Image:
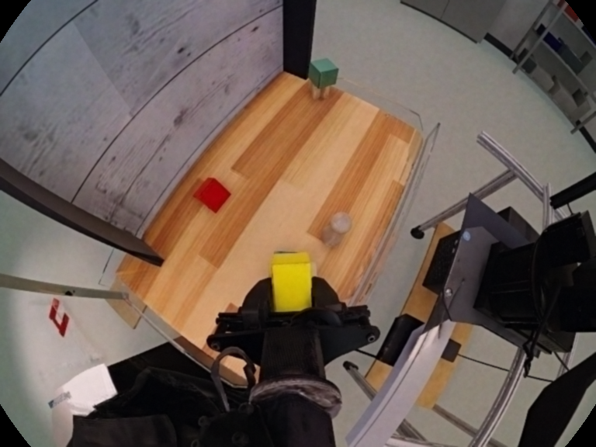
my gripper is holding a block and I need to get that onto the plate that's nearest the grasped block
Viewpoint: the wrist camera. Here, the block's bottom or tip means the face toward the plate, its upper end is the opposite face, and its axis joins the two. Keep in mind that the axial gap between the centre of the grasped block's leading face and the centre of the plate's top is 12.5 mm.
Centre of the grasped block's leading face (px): (292, 287)
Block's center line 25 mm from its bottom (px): (292, 300)
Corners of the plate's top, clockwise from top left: (267, 263), (316, 261), (319, 311), (269, 313)
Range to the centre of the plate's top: 21.5 cm
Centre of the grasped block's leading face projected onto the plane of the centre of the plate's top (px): (292, 287)
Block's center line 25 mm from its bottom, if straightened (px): (293, 287)
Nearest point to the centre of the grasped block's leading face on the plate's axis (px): (293, 287)

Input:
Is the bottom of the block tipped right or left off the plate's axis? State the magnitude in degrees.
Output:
Right, 1°

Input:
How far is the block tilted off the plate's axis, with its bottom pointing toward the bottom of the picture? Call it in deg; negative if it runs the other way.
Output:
-24
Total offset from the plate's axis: 0.0008 m
